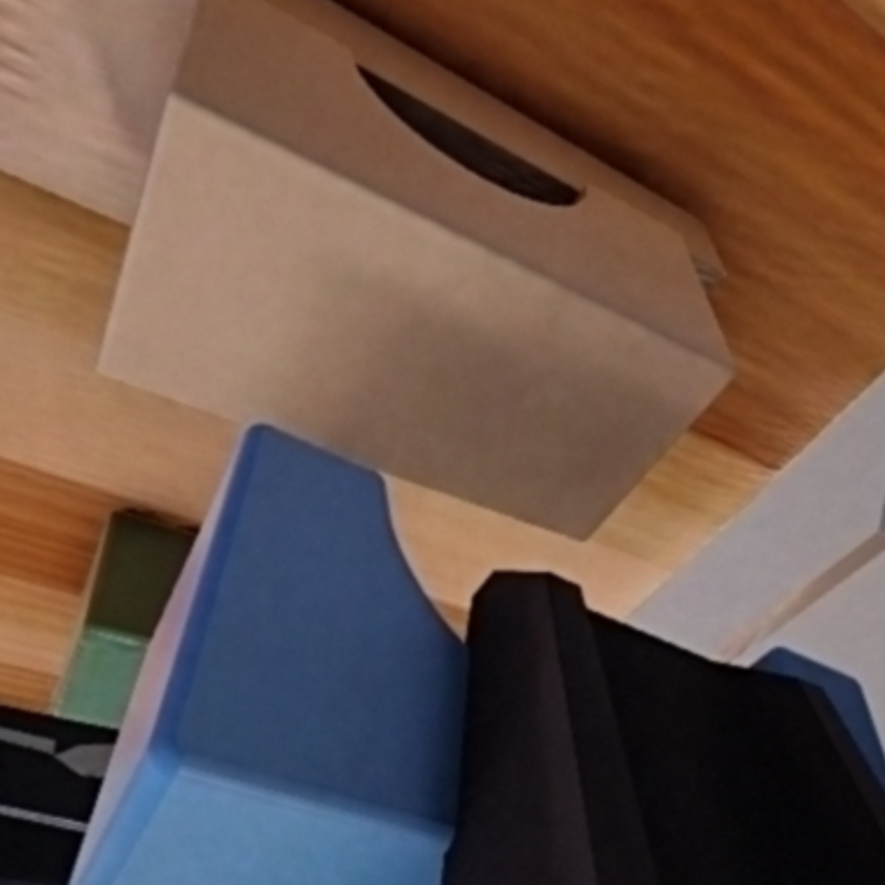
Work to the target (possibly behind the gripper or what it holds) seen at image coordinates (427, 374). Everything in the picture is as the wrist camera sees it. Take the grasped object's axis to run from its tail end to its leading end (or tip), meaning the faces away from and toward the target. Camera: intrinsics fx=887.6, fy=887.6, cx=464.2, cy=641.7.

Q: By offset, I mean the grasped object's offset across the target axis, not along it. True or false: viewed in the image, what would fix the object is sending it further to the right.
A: False

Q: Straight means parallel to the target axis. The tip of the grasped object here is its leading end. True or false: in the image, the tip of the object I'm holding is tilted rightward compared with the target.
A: True

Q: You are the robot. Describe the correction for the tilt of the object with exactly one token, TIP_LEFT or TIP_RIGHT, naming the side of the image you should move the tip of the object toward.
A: TIP_LEFT

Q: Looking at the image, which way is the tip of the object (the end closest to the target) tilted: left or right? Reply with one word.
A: right

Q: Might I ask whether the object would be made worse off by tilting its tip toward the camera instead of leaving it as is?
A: No

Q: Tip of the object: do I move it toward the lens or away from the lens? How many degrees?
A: Toward the lens, 3.5°

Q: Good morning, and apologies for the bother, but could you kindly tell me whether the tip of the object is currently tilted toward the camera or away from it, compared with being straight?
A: Away

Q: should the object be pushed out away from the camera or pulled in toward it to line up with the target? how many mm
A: pulled in toward the camera, 11 mm

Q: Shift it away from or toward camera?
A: Toward
